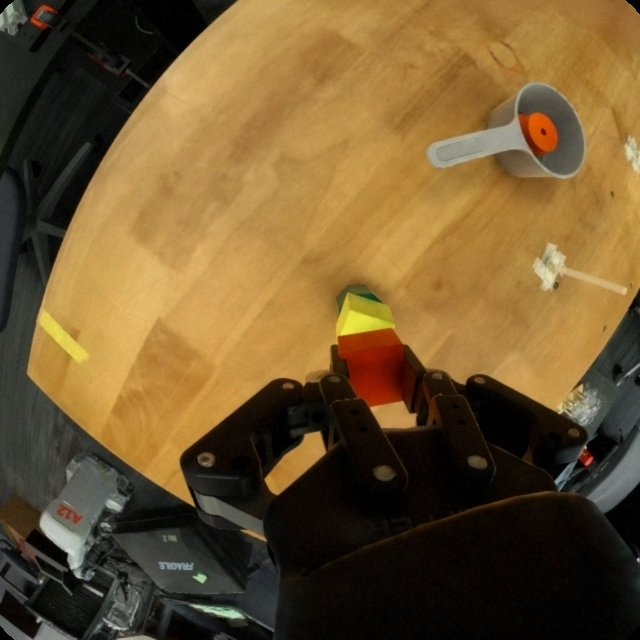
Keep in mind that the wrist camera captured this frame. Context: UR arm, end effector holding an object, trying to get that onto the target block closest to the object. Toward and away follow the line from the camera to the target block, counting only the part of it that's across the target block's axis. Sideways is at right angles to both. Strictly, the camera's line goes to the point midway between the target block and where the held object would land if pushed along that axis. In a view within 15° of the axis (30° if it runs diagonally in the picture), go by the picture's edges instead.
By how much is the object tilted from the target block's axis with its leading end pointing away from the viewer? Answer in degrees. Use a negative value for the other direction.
1
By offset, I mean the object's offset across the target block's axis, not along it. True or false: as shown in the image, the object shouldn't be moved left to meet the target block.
True
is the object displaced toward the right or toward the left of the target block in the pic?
toward the left
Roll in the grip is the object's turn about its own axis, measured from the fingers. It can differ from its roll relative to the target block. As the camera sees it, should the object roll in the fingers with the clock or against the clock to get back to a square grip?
with the clock
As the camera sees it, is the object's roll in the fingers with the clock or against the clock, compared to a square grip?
against the clock
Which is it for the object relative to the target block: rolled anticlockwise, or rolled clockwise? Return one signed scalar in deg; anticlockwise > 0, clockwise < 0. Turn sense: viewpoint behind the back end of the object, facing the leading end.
27
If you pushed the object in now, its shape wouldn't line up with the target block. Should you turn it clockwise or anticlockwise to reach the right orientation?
Turn it clockwise.
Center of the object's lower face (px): [368, 356]
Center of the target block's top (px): [365, 335]
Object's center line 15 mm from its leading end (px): [372, 367]
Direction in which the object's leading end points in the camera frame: [-0.02, -0.28, 0.96]
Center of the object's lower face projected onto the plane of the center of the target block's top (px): [360, 337]
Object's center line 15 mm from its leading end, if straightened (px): [372, 368]
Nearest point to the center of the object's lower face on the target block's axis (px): [374, 354]
